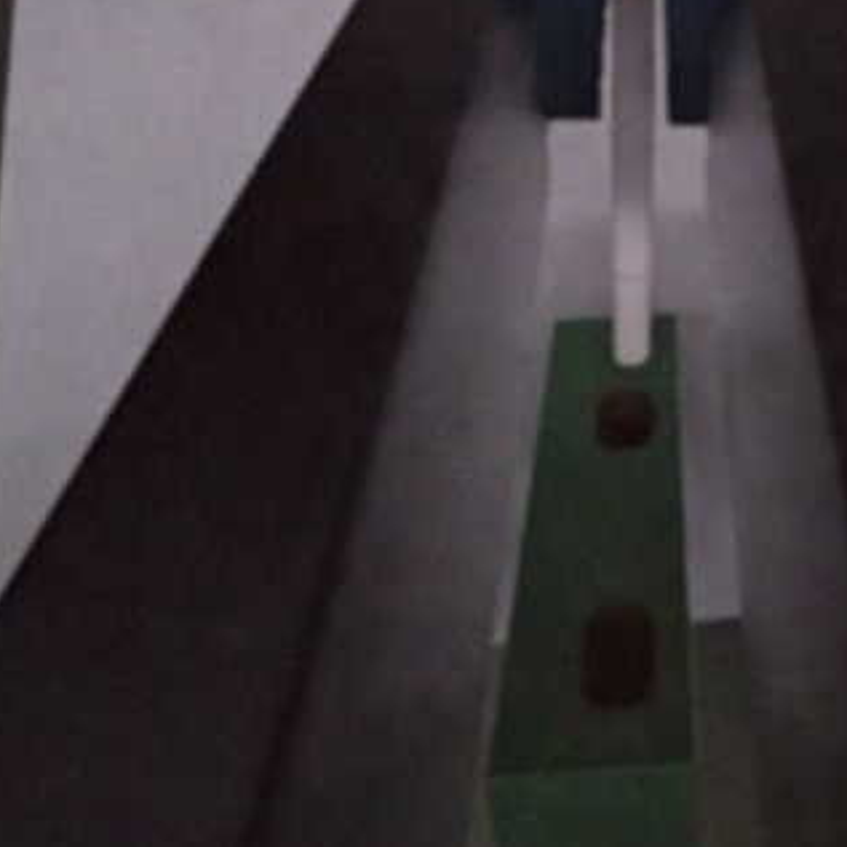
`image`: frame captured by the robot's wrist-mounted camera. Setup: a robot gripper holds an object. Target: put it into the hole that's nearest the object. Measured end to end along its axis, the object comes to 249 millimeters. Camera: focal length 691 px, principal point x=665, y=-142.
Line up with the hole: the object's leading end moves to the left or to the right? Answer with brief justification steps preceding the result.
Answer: Leading end at x=631, y=348, hole at x=625, y=418
Gap along the axis ≈ 20.0 mm
Pushed straight in, it lands at x=637, y=425
Its miss has a component of 11.3 px to the right
Scale that way ≈ 4.85 px/mm
Offset = 11.3 / 4.85 = 2.3 mm
Answer: left

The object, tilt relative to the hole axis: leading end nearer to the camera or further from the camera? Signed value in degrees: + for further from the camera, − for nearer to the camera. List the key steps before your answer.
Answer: If it were straight, the object would be seen about 41° from end-on
It's seen about 30° from end-on
Its back end leans 41 - 30 = 11° nearer to the camera, so its leading end points further from the camera
Answer: 11

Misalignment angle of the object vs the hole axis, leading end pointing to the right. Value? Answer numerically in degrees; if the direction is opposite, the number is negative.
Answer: -3

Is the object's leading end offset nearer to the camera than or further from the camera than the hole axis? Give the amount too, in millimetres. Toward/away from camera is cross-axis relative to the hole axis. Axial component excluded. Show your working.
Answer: Leading end at x=631, y=348, hole at x=625, y=418
Gap along the axis ≈ 20.0 mm
Pushed straight in, it lands at x=637, y=425
Its miss has a component of 8.9 px nearer to the camera
Scale that way ≈ 4.91 px/mm
Offset = 8.9 / 4.91 = 1.8 mm
Answer: nearer, 1.8 mm

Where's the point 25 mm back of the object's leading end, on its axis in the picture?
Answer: x=632, y=266

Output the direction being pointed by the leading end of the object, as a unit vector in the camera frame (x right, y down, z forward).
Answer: [-0.02, 0.91, 0.42]
